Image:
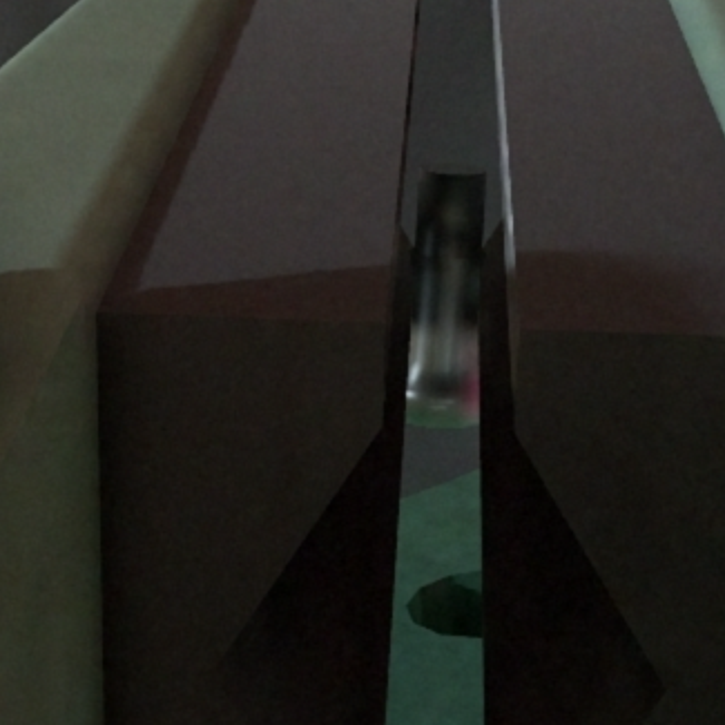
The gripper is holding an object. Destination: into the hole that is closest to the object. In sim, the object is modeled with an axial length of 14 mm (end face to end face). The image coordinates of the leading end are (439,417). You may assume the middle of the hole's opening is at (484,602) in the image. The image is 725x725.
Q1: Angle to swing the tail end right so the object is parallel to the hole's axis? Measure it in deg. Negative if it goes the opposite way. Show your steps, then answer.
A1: Leading end at (439,417)
10 mm back along its center line: (449,234)
If it were straight, that would be at (424,235)
The difference has a component of 24.5 px right
At about 18.84 px/mm, that's 24.5 / 18.84 = 1.3 mm
Its tail end leans asin(1.3 / 10) = 7° that way, so its leading end points left
Answer: -7
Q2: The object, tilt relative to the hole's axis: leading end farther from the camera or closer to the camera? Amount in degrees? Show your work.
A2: Leading end at (439,417)
10 mm back along its center line: (449,234)
If it were straight, that would be at (424,235)
The difference has a component of 1.1 px farther from the camera
At about 4.4 px/mm, that's 1.1 / 4.4 = 0.2 mm
Its tail end leans asin(0.2 / 10) = 1° that way, so its leading end points closer to the camera
Answer: 1° closer
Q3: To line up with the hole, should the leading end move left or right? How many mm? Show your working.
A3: Leading end at (439,417), hole at (484,602)
Gap along the axis ≈ 9.8 mm
Pushed straight in, it lands at (453,592)
Its miss has a component of 30.2 px left
Scale that way ≈ 18.58 px/mm
Offset = 30.2 / 18.58 = 1.6 mm
Answer: 1.6 mm right
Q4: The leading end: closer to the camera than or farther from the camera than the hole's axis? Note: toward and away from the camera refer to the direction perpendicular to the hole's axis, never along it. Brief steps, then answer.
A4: Leading end at (439,417), hole at (484,602)
Gap along the axis ≈ 9.8 mm
Pushed straight in, it lands at (453,592)
Its miss has a component of 12.5 px farther from the camera
Scale that way ≈ 7.95 px/mm
Offset = 12.5 / 7.95 = 1.6 mm
Answer: Farther
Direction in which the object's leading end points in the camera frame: [-0.05, 0.99, 0.09]
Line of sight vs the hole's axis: 66°
